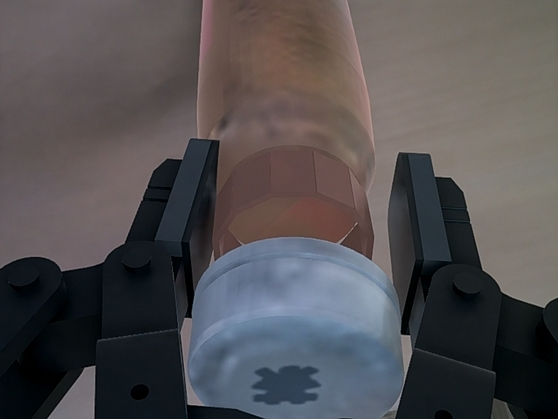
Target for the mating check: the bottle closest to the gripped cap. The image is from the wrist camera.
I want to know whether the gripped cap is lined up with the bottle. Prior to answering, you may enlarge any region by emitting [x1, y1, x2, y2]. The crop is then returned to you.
[210, 139, 490, 419]
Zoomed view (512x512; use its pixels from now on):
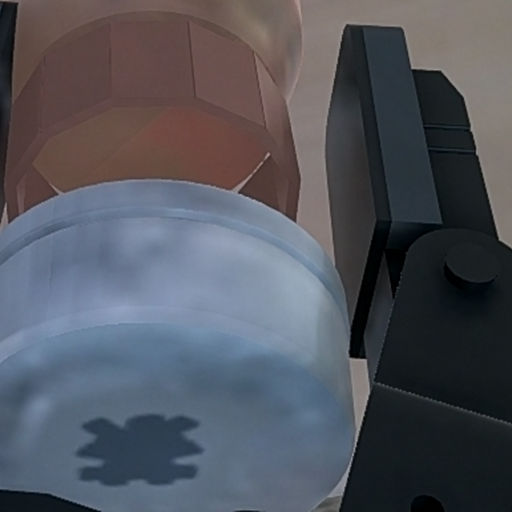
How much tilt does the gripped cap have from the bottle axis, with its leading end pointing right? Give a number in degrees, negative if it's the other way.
3
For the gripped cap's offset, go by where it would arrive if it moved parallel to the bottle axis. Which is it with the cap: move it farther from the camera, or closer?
Move it closer to the camera, 2.3 mm.
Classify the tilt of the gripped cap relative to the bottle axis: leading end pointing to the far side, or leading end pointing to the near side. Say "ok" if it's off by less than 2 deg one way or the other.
ok
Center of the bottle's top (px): [152, 210]
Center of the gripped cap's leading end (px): [157, 313]
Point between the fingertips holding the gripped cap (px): [176, 93]
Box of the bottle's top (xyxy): [2, 96, 300, 308]
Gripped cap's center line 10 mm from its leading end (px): [153, 388]
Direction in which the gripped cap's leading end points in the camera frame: [0.06, -0.65, 0.76]
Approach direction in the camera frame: [0.00, -0.65, 0.76]
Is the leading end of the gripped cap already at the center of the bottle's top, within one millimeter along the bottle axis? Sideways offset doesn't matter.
No
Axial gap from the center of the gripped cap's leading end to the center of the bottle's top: 13.7 mm
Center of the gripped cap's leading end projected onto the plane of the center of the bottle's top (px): [154, 224]
